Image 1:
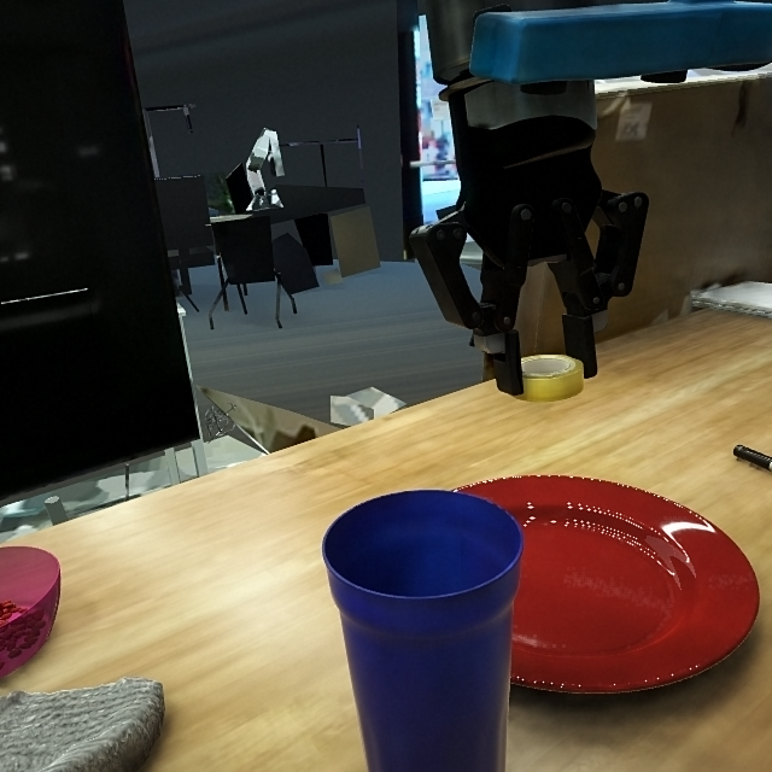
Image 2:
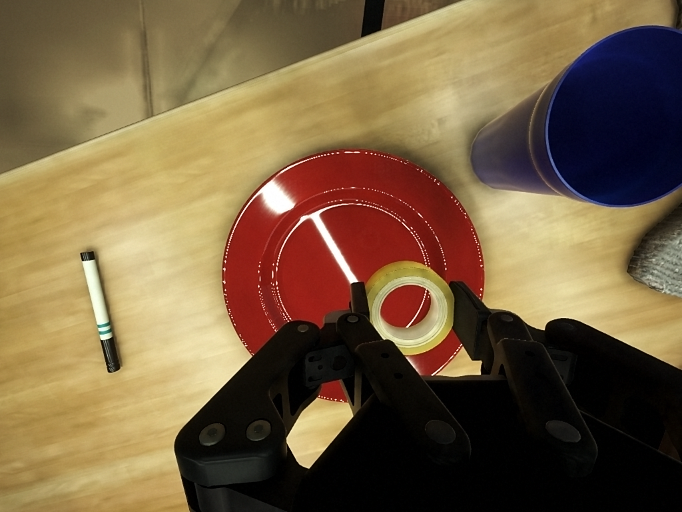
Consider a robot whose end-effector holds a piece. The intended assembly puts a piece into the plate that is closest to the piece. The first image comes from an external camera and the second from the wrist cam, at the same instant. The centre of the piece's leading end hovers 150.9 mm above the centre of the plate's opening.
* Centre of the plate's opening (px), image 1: [556, 563]
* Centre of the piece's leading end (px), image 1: [545, 388]
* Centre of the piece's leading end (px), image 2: [403, 302]
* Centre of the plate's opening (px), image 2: [350, 284]
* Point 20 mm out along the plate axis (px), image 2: [350, 289]
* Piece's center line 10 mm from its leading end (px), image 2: [407, 309]
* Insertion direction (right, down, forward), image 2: [0.05, -0.19, 0.98]
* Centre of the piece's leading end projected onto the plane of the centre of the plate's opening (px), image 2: [382, 251]
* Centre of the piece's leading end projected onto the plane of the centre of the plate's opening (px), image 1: [544, 601]
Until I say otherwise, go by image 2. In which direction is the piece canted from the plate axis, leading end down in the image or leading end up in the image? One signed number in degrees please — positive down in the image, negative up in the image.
-1
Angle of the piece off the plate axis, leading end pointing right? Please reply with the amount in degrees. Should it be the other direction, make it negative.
-3
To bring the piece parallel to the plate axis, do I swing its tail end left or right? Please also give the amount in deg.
Left, 3 degrees
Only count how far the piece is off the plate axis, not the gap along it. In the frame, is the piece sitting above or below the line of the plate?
Above
